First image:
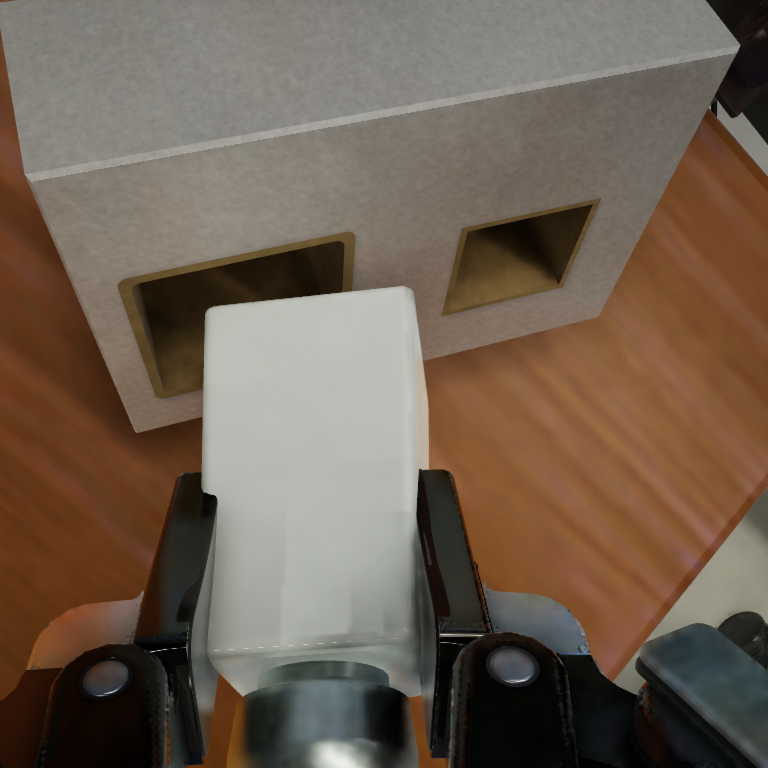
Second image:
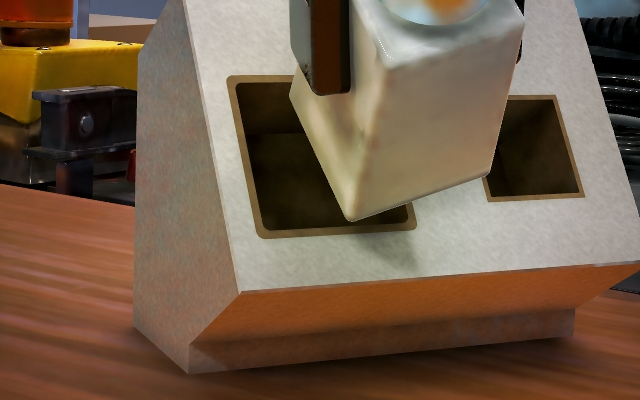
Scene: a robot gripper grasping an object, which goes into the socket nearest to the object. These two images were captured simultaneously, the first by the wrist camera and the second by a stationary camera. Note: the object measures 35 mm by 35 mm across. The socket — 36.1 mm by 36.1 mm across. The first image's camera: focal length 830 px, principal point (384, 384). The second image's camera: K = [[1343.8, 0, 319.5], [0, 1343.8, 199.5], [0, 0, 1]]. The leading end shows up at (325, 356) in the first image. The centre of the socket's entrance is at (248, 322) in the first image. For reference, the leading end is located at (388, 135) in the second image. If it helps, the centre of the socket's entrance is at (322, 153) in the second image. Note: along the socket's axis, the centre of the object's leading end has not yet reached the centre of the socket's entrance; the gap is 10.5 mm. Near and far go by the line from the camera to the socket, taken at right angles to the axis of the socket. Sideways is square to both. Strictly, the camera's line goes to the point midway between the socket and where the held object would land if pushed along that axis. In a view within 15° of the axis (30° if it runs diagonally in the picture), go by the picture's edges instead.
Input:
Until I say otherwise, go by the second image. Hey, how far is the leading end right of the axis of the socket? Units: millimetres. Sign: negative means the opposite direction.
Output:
8.0
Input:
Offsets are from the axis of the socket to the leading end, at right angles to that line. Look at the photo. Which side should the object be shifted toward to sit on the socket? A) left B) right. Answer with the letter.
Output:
A
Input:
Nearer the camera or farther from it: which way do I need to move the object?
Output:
Nearer the camera.
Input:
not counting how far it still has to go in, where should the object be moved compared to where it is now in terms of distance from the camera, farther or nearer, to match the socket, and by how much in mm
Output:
nearer, 8.6 mm
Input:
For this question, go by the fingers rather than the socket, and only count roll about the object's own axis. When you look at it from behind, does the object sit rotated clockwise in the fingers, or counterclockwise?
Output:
counterclockwise
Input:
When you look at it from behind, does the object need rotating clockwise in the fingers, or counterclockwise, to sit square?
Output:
clockwise
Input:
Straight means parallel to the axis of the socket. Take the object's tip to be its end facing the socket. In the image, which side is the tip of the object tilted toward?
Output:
Right
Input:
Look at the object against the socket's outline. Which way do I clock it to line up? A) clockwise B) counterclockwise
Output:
A
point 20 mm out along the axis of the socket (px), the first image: (275, 415)
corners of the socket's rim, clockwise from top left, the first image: (129, 285), (344, 239), (339, 351), (165, 393)
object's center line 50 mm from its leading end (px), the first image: (324, 626)
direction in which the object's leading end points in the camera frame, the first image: [-0.04, -0.82, 0.58]
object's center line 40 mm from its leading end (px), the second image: (413, 35)
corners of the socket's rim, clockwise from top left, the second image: (234, 82), (375, 81), (409, 222), (264, 231)
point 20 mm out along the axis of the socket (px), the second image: (357, 114)
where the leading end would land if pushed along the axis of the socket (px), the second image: (369, 154)
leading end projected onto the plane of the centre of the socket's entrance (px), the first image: (309, 310)
